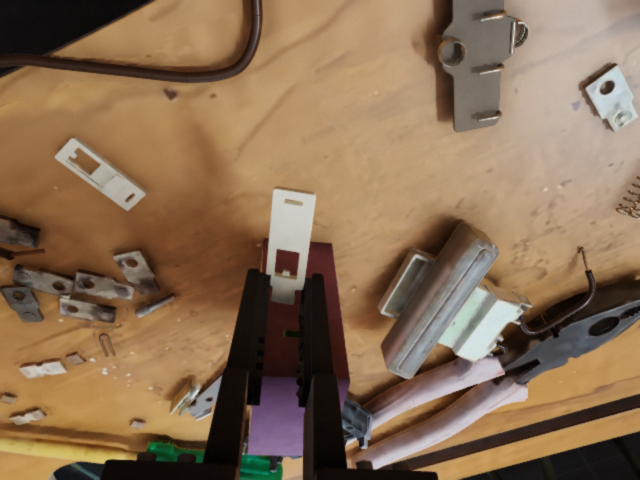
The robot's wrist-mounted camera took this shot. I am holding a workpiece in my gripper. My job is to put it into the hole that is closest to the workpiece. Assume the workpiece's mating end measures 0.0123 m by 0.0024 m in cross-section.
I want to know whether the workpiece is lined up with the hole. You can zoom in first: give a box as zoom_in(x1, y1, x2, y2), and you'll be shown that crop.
zoom_in(150, 190, 380, 420)
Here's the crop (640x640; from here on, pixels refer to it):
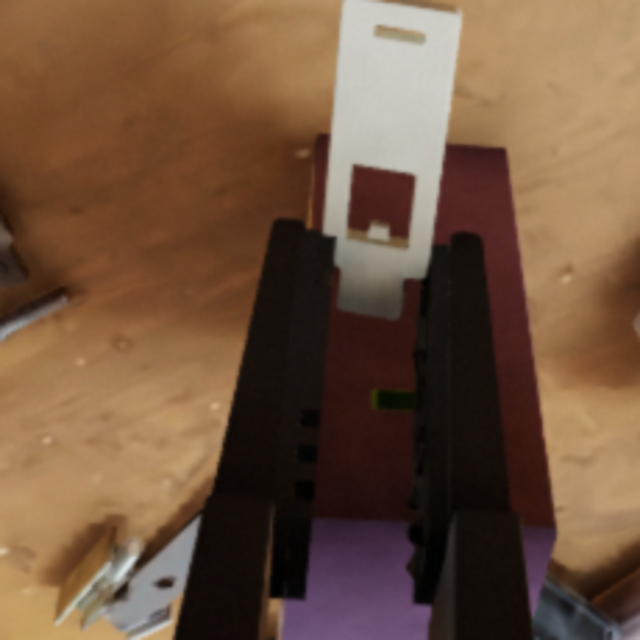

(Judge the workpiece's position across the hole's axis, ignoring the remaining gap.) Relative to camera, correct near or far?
Far

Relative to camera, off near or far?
Near

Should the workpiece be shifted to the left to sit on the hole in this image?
No

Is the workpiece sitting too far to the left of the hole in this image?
Yes

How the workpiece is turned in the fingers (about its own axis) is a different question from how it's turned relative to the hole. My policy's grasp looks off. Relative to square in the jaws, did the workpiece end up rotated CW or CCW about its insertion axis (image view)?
CW

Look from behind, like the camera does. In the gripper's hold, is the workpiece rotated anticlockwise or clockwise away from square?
It's rotated clockwise by 9 degrees.

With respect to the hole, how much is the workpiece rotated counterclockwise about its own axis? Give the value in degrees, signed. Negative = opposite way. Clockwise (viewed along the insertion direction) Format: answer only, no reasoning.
-11

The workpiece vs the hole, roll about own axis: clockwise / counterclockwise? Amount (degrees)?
11° clockwise

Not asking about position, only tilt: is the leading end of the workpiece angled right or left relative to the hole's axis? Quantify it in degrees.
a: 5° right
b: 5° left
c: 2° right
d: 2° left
c

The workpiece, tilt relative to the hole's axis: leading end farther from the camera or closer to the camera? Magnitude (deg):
8° closer

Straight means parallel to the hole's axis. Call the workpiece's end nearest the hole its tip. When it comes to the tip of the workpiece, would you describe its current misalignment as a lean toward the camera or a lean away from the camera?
Toward
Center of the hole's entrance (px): x=427, y=401
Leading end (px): x=369, y=309
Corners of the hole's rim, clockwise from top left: x=376, y=390, x=476, y=395, x=477, y=413, x=376, y=408
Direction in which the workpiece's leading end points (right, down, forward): [-0.13, 0.87, 0.47]
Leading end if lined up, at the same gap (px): x=446, y=299
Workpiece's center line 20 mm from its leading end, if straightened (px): x=387, y=176
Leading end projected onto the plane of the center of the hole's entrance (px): x=355, y=413
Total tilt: 8°
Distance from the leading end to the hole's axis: 9.5 mm
